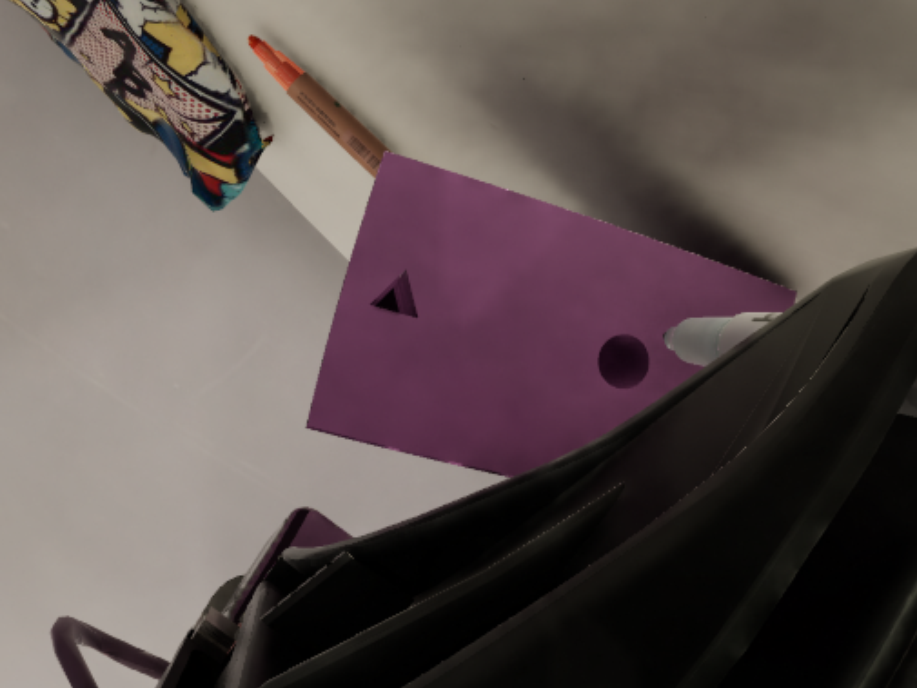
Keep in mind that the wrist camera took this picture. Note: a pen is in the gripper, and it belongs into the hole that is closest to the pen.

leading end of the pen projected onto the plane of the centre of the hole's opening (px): [652, 338]
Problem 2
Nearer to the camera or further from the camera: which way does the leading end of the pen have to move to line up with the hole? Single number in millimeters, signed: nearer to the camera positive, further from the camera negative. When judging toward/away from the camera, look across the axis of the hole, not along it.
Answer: 6.1
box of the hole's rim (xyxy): [598, 334, 649, 389]
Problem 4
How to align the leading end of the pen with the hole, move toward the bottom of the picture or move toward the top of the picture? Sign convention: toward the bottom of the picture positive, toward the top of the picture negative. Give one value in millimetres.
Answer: 4.4
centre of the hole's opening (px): [623, 361]
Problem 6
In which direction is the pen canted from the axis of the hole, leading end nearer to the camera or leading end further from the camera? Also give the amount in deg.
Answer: further, 4°
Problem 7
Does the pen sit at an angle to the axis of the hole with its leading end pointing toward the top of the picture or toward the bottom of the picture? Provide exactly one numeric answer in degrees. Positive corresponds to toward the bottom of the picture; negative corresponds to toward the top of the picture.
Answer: -3
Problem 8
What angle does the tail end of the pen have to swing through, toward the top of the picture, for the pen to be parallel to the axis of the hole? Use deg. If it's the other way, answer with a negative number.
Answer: 3
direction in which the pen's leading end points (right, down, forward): [-0.33, -0.08, 0.94]
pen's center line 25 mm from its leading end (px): [724, 343]
